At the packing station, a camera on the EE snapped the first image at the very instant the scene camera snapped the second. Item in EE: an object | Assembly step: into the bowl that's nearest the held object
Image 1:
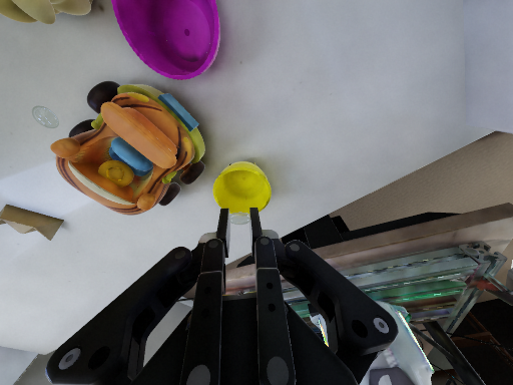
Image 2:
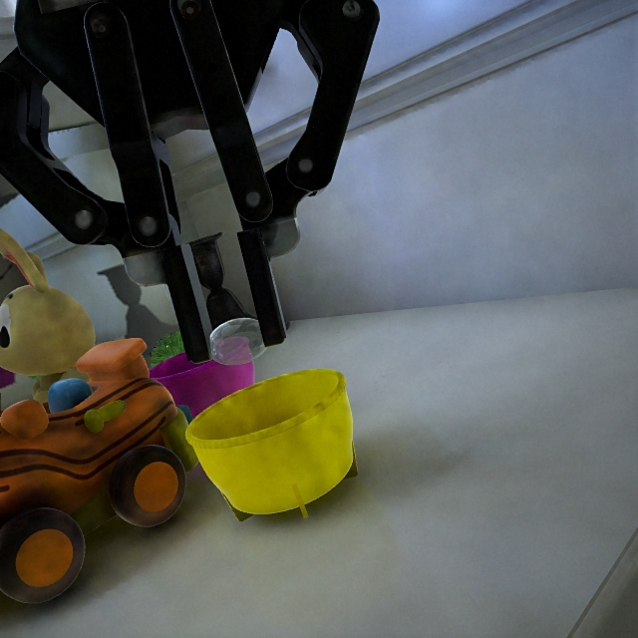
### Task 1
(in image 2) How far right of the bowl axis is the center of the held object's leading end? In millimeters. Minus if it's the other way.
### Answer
-1.3
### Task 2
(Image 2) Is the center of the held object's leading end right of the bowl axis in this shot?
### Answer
No
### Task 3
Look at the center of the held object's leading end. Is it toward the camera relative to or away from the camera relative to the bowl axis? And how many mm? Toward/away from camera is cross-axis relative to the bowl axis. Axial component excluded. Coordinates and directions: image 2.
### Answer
7.4 mm toward
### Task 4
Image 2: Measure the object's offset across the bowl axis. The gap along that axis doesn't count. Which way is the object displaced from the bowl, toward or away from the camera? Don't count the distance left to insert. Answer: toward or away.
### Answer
toward
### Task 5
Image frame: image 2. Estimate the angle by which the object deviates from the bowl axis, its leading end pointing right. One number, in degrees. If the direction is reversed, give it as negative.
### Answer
-1
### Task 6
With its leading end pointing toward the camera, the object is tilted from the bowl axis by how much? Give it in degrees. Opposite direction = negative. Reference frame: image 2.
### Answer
-26
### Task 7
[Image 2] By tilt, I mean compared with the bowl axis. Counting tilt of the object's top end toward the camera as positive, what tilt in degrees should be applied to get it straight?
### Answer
-26°
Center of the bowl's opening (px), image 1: [242, 194]
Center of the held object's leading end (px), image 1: [239, 215]
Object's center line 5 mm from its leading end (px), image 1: [240, 220]
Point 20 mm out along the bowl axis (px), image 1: [240, 207]
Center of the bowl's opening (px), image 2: [264, 401]
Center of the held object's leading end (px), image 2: [240, 346]
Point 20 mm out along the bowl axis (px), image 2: [245, 349]
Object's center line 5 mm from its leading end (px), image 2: [236, 335]
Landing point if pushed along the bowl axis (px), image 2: [263, 409]
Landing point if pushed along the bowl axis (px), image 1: [241, 200]
